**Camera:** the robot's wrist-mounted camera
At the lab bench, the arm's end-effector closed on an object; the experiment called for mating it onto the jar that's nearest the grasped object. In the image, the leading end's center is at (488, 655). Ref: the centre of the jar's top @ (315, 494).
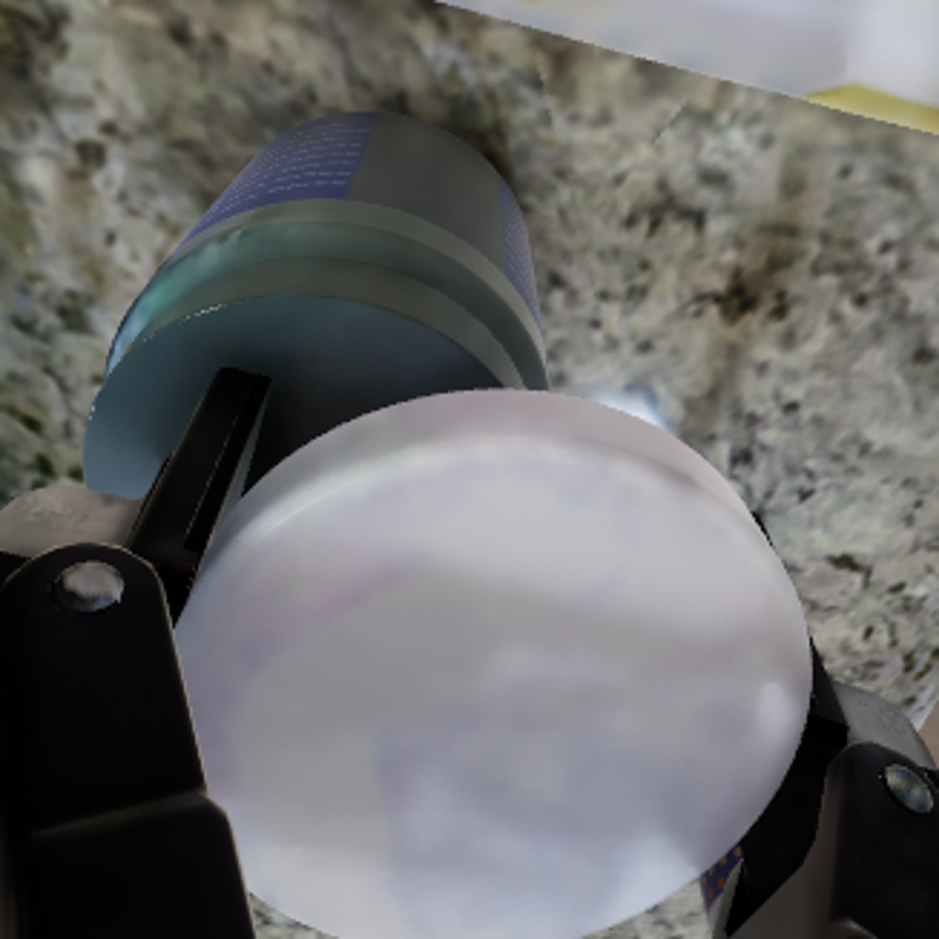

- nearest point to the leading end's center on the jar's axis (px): (278, 627)

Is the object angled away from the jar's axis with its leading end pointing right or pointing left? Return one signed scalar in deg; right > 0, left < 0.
-2
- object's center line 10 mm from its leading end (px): (494, 722)
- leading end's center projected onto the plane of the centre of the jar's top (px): (488, 522)

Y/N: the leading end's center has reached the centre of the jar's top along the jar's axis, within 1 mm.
no

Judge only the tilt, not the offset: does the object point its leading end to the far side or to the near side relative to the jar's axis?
far side

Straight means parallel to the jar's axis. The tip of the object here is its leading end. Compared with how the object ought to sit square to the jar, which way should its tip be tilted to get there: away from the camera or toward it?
Toward it
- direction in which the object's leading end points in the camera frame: [-0.11, -0.33, 0.94]
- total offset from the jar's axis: 23.2 mm
